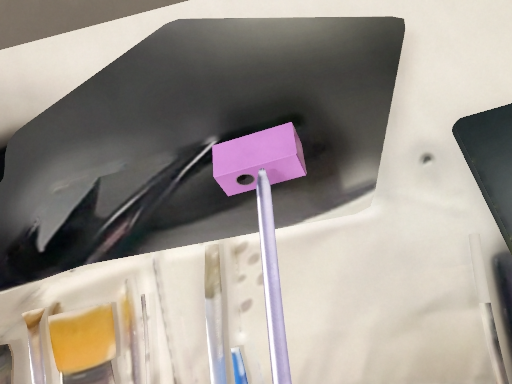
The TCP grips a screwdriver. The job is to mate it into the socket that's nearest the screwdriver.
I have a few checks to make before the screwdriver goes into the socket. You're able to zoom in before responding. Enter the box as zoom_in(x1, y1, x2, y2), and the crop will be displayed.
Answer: zoom_in(210, 110, 350, 250)
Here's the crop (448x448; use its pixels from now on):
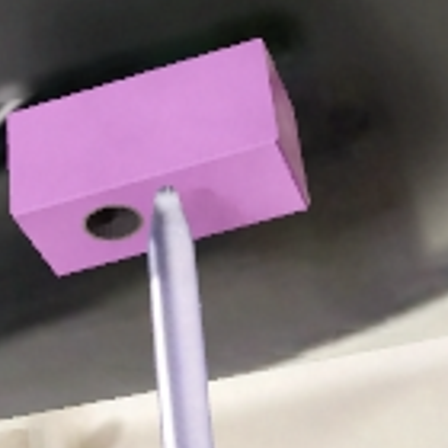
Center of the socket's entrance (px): (113, 223)
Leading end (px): (166, 191)
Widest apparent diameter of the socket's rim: 55 px
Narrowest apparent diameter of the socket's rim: 32 px
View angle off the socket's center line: 54 deg
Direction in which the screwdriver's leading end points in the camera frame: [-0.07, -0.83, 0.55]
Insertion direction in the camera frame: [-0.08, -0.82, 0.56]

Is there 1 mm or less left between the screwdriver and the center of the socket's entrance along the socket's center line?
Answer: No
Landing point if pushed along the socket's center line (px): (163, 165)

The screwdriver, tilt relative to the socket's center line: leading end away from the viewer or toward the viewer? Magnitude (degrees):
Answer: Toward, 1 deg

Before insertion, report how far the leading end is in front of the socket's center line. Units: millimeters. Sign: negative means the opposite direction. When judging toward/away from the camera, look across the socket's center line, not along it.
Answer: 10.5

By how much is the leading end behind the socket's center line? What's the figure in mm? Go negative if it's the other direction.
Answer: -10.5
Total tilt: 1 deg
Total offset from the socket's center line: 12.4 mm
